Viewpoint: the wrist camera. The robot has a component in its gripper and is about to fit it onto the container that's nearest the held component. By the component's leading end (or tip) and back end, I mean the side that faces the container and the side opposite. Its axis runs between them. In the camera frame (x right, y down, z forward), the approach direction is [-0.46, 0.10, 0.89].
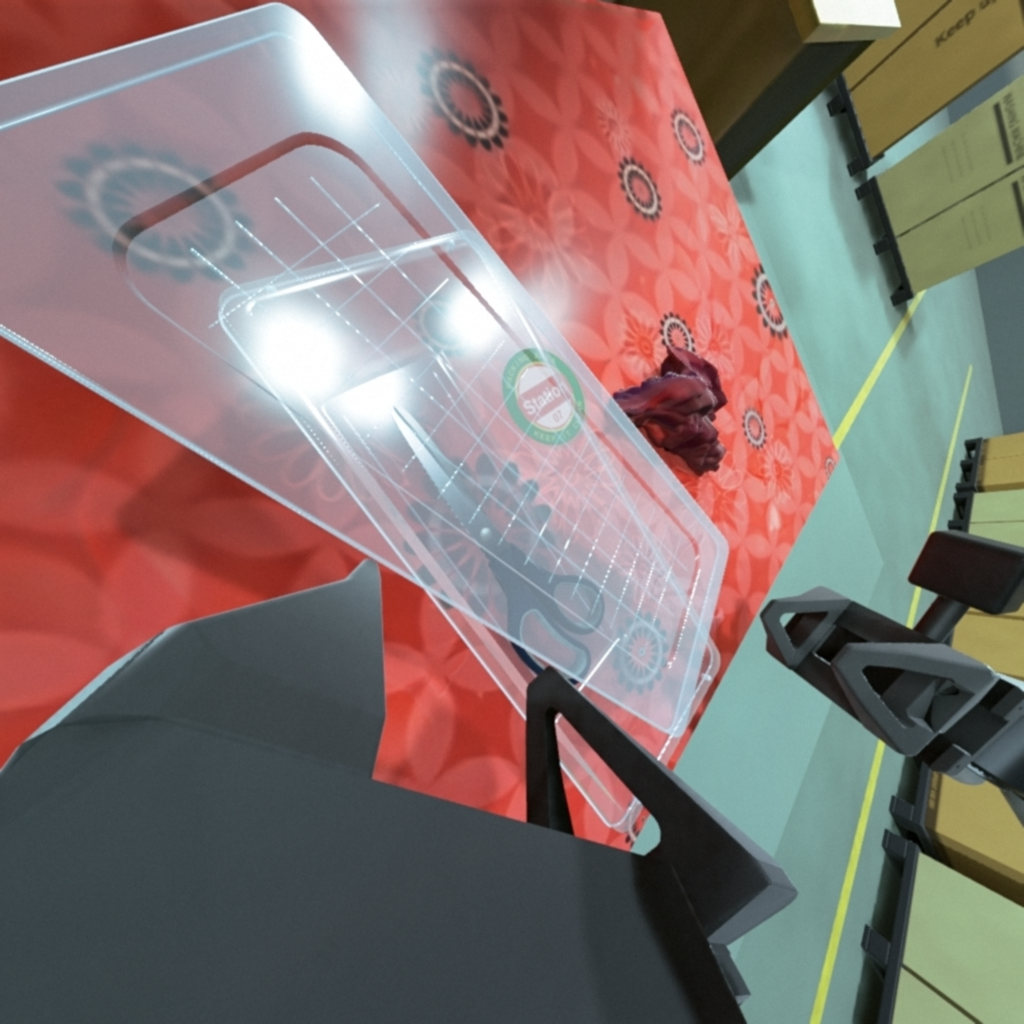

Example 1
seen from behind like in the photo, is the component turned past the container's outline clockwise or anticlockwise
anticlockwise
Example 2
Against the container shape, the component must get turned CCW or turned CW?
CW
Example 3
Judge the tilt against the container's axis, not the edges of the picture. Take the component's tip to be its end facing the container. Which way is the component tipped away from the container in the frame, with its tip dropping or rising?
rising
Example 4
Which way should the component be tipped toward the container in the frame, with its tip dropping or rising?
dropping
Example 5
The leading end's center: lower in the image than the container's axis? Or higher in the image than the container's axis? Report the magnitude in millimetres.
28.7 mm higher
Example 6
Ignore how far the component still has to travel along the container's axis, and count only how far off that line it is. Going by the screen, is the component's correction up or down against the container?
The correction is down on the screen.
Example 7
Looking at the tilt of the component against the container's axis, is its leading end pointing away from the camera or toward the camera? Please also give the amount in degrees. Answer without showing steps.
5 degrees toward
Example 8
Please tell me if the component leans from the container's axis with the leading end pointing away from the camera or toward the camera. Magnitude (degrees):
5 degrees toward
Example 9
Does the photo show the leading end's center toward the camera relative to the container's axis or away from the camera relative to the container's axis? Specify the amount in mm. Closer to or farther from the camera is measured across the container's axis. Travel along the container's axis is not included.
14.3 mm toward
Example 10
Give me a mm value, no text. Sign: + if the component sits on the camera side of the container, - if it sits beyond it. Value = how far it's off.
14.3
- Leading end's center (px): (531, 476)
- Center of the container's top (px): (552, 538)
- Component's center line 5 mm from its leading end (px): (538, 474)
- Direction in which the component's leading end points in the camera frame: [-0.53, 0.08, 0.84]
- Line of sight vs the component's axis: 37 degrees
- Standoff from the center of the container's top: 15.0 mm
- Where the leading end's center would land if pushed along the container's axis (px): (514, 482)
